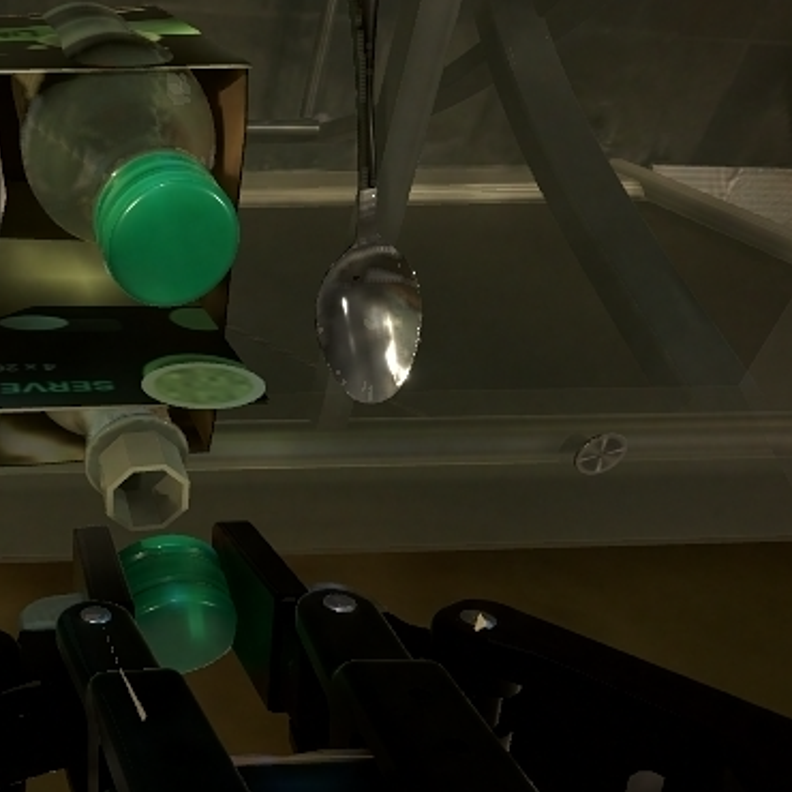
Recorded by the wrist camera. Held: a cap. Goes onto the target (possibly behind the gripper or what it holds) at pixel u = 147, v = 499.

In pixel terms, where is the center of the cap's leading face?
(160, 573)
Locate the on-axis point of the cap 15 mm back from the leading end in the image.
(174, 633)
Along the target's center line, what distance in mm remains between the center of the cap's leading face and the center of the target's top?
22.3 mm
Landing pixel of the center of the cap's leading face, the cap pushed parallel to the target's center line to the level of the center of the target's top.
(142, 506)
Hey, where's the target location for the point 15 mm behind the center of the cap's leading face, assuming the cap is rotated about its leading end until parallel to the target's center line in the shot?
(175, 627)
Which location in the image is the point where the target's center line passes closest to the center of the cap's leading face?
(166, 565)
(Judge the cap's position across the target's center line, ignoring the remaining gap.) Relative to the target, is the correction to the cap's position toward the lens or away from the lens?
Toward the lens
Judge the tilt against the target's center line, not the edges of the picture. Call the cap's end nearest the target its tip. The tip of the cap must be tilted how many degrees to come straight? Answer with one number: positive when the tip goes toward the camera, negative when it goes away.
-7°
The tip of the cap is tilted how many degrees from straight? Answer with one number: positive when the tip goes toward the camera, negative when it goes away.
+7°
